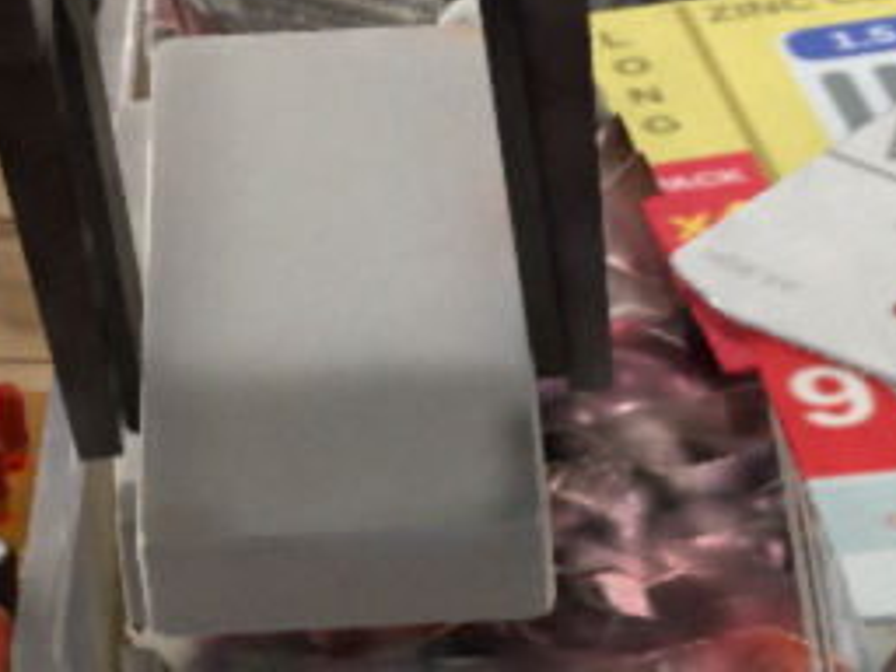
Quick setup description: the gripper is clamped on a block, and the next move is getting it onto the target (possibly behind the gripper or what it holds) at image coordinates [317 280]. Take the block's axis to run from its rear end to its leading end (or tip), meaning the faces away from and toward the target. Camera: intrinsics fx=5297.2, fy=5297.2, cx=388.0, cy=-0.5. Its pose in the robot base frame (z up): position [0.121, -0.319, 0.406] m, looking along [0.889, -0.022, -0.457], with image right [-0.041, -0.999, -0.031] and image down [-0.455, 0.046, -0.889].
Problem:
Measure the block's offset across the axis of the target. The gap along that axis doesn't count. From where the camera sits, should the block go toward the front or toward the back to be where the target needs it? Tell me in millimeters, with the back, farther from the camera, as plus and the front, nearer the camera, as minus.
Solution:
+30 mm
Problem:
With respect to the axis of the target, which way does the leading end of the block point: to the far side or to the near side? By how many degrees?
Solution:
Far side, 4°
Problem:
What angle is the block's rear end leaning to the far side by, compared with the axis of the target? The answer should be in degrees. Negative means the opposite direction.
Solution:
-4
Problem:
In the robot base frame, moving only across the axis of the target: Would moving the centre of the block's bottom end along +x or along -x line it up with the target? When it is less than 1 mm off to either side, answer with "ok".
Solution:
+x
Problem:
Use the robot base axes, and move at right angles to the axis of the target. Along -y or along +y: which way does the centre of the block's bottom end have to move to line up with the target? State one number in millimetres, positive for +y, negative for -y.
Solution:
+2
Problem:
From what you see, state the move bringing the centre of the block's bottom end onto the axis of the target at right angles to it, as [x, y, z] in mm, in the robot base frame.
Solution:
[30.1, 2.0, 0.0]
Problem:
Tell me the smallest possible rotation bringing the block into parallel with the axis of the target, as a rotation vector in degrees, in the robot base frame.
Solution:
[0, 4, 0]
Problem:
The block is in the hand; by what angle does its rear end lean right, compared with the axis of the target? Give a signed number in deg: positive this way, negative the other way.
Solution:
0
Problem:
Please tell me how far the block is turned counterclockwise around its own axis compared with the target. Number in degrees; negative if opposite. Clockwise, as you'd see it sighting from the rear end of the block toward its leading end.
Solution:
-1
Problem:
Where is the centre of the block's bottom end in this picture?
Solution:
[344, 351]
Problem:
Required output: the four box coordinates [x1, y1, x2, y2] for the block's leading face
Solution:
[146, 105, 556, 637]
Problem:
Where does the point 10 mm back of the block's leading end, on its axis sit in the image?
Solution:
[339, 262]
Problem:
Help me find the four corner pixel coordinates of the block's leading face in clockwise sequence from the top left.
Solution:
[161, 120], [514, 105], [556, 620], [146, 637]
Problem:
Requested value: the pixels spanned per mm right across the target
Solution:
10.1
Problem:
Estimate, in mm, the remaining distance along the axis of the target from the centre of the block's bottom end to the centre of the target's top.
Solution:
10 mm
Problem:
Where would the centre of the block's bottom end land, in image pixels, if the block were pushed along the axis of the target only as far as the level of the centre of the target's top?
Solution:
[347, 440]
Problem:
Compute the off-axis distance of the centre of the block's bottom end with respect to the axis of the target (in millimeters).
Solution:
30 mm
